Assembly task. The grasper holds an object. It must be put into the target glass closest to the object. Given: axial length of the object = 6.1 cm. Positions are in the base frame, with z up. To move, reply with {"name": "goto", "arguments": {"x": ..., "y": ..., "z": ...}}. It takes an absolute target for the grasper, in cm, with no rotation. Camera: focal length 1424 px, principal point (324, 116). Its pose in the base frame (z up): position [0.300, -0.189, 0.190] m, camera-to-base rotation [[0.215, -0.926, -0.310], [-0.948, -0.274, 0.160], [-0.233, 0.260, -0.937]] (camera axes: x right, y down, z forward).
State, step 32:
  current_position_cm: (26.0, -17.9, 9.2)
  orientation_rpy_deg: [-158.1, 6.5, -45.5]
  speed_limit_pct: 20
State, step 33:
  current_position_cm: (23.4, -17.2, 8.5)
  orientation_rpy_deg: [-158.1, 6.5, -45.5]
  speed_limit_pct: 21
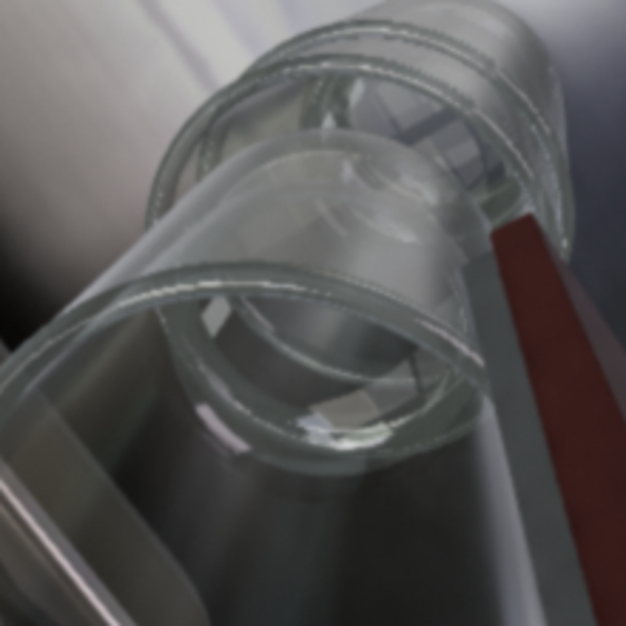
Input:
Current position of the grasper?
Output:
(23.4, -17.2, 8.5)

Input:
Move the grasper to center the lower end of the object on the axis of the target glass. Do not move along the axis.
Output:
{"name": "goto", "arguments": {"x": 23.5, "y": -17.2, "z": 8.5}}

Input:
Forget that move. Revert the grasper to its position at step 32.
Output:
{"name": "goto", "arguments": {"x": 26.0, "y": -17.9, "z": 9.2}}

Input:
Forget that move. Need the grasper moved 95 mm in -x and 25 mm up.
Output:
{"name": "goto", "arguments": {"x": 13.9, "y": -17.2, "z": 11.0}}
